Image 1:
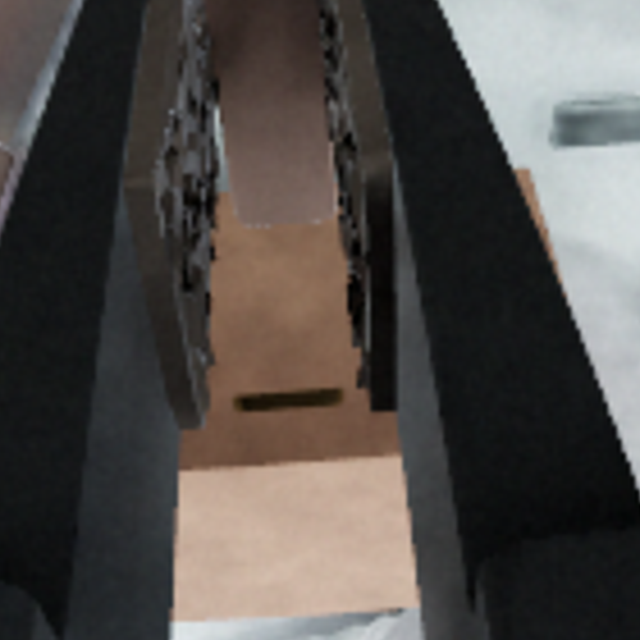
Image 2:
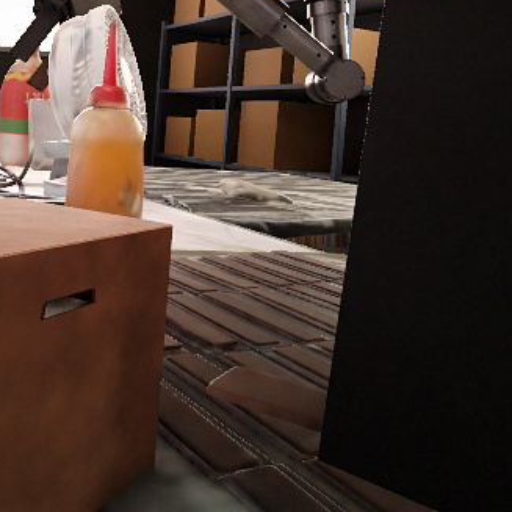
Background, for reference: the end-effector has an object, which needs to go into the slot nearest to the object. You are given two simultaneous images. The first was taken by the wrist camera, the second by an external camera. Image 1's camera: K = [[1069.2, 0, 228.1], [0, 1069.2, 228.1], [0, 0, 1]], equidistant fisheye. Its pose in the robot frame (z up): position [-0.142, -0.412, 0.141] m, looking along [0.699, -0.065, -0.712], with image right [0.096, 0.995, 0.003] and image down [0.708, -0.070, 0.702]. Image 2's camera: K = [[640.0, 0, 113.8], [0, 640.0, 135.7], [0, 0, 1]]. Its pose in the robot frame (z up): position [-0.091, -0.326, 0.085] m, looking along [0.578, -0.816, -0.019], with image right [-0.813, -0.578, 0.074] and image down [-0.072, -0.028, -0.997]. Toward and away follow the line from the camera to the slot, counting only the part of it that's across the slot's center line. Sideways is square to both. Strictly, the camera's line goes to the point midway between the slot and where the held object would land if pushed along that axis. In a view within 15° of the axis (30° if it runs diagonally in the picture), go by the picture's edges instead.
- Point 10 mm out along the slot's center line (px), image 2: (116, 315)
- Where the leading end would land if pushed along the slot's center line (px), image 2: (60, 327)
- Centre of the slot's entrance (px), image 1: (288, 400)
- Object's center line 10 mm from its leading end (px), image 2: (285, 397)
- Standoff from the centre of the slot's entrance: 30.3 mm
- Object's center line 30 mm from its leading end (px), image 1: (263, 15)
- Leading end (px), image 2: (219, 376)
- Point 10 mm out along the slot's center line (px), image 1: (282, 356)
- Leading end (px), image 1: (286, 225)
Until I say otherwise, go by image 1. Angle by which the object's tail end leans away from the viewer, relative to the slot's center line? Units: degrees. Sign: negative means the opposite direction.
+0.4
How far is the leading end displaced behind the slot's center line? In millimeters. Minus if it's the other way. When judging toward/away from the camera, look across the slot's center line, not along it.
+3.7
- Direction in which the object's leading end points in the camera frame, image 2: [-0.82, -0.08, 0.56]
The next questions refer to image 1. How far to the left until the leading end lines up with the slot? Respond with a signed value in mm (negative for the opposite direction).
+2.4
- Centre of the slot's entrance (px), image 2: (70, 302)
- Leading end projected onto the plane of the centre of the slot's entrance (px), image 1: (303, 377)
